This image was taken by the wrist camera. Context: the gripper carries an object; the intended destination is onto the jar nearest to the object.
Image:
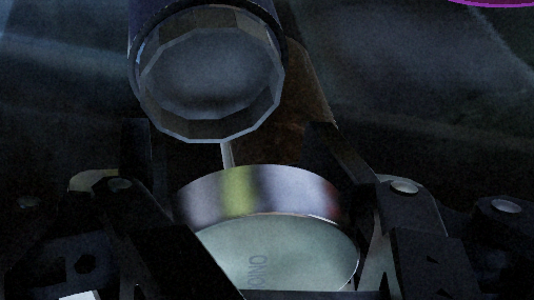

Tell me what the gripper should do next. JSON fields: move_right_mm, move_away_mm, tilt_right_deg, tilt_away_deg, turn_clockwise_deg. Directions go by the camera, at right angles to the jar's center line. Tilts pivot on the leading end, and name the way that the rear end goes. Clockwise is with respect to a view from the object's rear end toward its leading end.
{"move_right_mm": -3.5, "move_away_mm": -14.6, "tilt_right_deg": 0, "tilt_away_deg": -5, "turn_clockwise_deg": 0}
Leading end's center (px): (248, 226)
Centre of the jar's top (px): (210, 90)
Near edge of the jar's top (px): (199, 28)
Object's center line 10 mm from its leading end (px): (254, 263)
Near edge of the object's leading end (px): (239, 165)
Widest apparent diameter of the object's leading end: 193 px
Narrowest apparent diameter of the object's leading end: 109 px
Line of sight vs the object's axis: 55°
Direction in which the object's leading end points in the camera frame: [0.00, -0.74, 0.68]
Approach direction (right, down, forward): [0.02, -0.68, 0.74]
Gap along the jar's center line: 34.2 mm
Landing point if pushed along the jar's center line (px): (230, 130)
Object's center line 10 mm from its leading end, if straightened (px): (254, 261)
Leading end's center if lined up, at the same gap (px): (225, 185)
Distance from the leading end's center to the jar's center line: 15.0 mm
